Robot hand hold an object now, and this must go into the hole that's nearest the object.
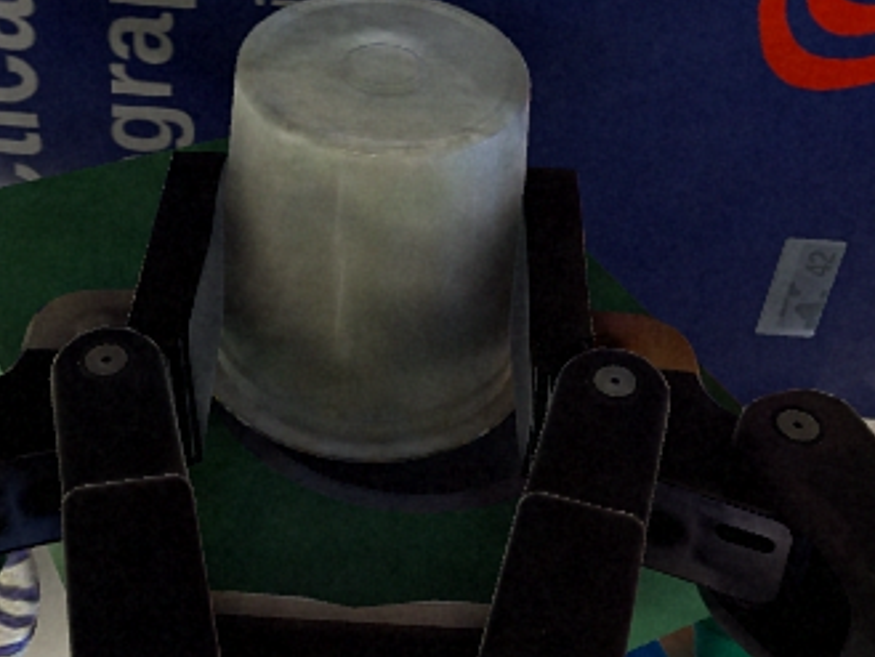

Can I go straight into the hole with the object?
No. Swing the object's tail end 3° further from the camera, pivoting on its leading end. Move the object 6.5 mm to the right and 4.0 mm nearer to the camera. Then guide it straight in.
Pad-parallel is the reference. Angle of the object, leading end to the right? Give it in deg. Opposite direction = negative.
-1
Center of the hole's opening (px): (407, 359)
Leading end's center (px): (365, 328)
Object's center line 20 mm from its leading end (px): (373, 221)
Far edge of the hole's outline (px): (414, 250)
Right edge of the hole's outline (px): (588, 374)
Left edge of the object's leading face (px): (189, 313)
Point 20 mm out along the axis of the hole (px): (418, 248)
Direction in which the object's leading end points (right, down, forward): [-0.07, 0.76, 0.64]
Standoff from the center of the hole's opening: 1.8 mm
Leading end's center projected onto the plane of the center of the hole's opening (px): (364, 337)
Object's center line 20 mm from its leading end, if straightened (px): (372, 216)
